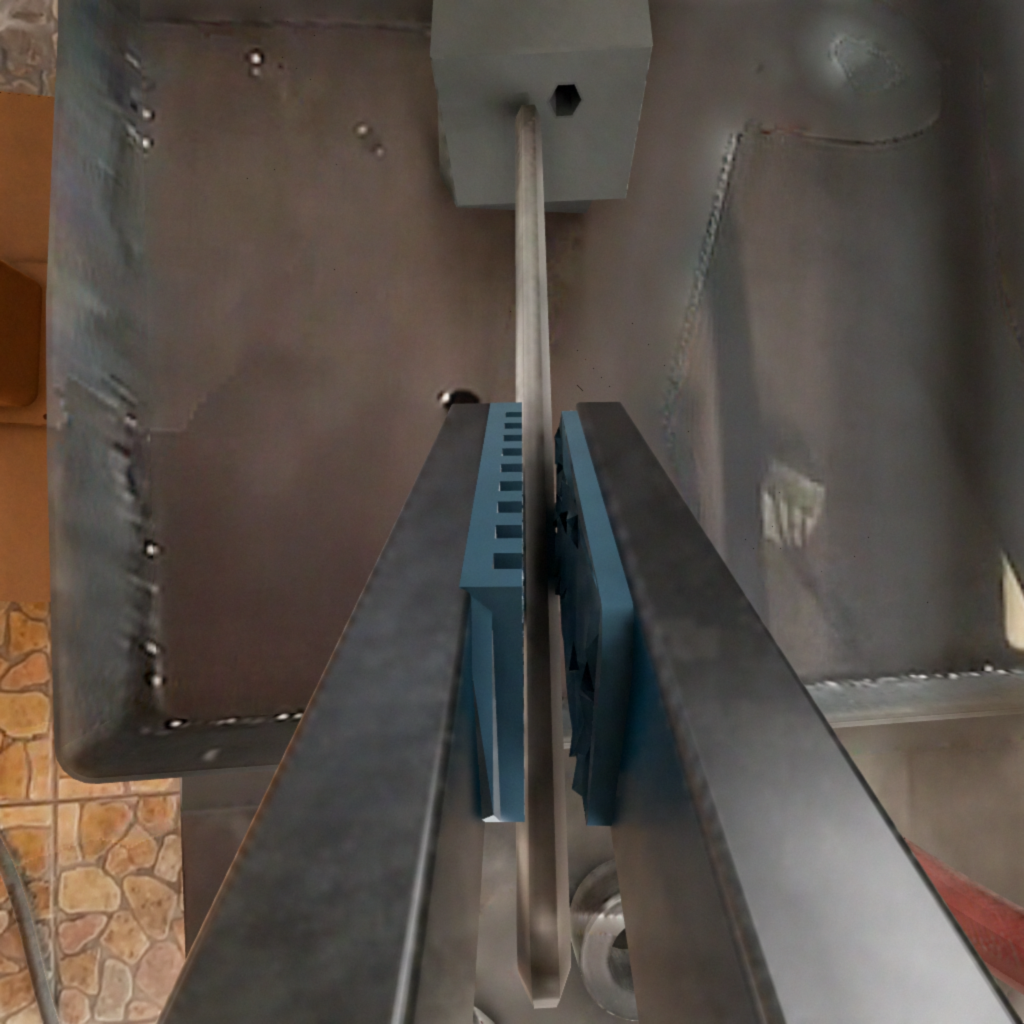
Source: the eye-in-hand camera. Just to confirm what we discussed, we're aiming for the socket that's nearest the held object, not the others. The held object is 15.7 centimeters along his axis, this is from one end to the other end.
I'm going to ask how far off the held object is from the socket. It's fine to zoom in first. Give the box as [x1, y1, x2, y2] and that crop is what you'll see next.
[450, 50, 650, 250]
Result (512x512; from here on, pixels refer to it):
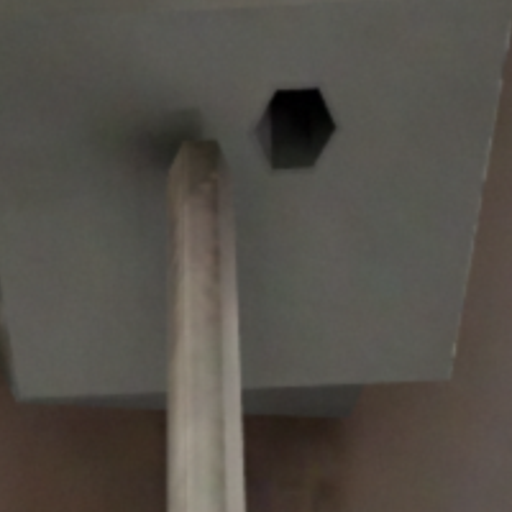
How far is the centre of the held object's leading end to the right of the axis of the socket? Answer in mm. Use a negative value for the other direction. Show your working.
Leading end at [199, 173], socket at [294, 129]
Gap along the axis ≈ 4.1 mm
Pushed straight in, it lands at [199, 138]
Its miss has a component of 95.8 px left
Scale that way ≈ 11.63 px/mm
Offset = 95.8 / 11.63 = 8.2 mm
So: -8.2
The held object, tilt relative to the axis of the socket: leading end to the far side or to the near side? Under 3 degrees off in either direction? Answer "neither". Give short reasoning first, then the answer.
Leading end at [199, 173]
30 mm back along its center line: [204, 400]
If it were straight, that would be at [204, 452]
The difference has a component of 48.6 px to the near side
At about 10.36 px/mm, that's 48.6 / 10.36 = 4.7 mm
Its tail end leans asin(4.7 / 30) = 9° that way, so its leading end points to the far side
So: Far side
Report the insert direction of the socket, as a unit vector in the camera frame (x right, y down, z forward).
[0.00, -0.95, 0.30]
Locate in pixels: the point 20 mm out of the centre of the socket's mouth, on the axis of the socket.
[302, 308]
